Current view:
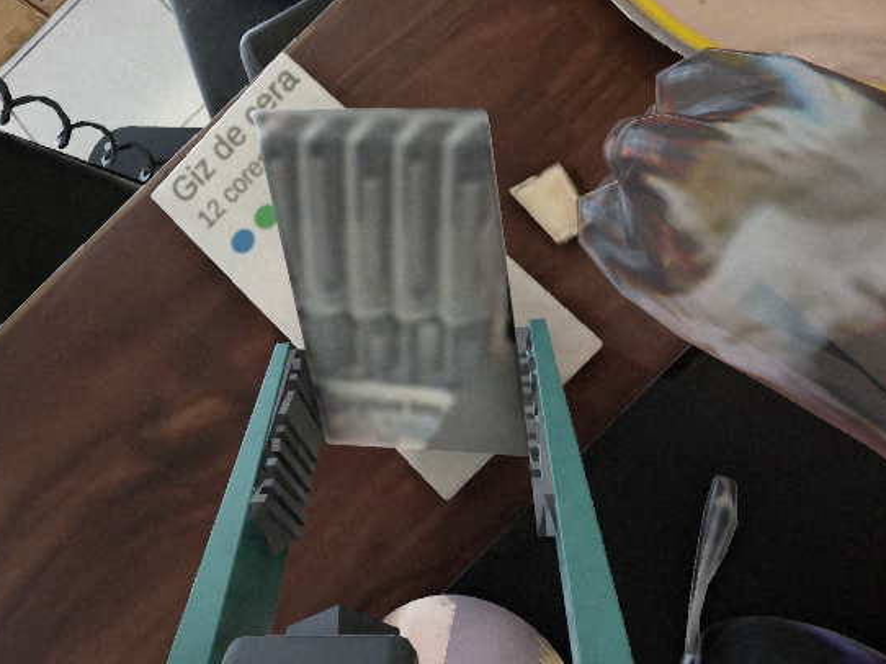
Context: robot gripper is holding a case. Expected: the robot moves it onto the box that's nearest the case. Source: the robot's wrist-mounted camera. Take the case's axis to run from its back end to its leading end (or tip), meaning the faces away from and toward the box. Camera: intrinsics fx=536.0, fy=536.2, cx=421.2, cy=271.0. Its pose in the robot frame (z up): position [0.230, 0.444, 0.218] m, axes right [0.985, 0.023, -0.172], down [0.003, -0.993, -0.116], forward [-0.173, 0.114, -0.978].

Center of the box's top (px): [355, 262]
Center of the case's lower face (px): [409, 281]
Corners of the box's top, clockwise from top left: [281, 49], [605, 343], [442, 512], [147, 195]
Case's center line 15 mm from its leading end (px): [400, 298]
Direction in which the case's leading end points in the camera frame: [0.13, -0.27, 0.95]
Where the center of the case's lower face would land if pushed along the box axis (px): [433, 293]
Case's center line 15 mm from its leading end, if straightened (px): [398, 275]
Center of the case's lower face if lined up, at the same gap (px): [310, 241]
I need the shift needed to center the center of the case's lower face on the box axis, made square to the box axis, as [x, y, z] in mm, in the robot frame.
[-30.7, 11.8, 0.0]
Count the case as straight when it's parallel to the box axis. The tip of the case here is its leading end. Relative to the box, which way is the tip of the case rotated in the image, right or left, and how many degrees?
Left, 1.8 degrees
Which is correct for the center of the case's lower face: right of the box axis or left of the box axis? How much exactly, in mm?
Right, 30.4 mm
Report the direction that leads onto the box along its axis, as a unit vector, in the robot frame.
[0.00, 0.00, -1.00]
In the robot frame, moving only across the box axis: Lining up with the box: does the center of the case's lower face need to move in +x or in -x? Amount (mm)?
-x, 30.7 mm
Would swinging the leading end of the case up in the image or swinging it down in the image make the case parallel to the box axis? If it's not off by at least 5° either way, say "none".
Down
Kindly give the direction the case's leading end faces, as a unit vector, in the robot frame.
[-0.04, 0.38, -0.92]
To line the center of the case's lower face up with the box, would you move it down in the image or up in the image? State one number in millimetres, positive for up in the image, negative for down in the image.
12.5
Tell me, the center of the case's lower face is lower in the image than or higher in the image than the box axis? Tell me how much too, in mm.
Lower, 12.5 mm
